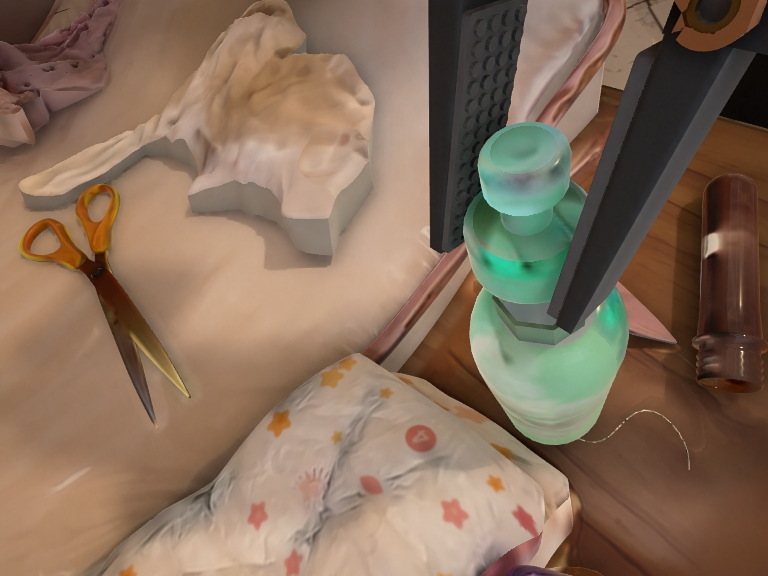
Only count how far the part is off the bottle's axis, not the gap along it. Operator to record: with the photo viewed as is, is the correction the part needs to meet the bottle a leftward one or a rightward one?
Rightward
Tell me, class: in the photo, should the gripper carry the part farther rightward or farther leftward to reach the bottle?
It should carry it farther rightward.
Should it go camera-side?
Yes.
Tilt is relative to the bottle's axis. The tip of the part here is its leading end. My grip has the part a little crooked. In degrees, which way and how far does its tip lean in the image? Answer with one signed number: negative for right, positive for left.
2°
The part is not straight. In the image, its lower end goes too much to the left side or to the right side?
left
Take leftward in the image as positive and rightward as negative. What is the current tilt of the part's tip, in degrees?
2°
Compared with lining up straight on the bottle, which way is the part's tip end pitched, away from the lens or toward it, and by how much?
Toward the lens, 3°
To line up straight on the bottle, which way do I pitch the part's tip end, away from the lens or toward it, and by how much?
Away from the lens, 3°
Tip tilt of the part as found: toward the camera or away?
As found, the tip is tilted 3° toward the camera.
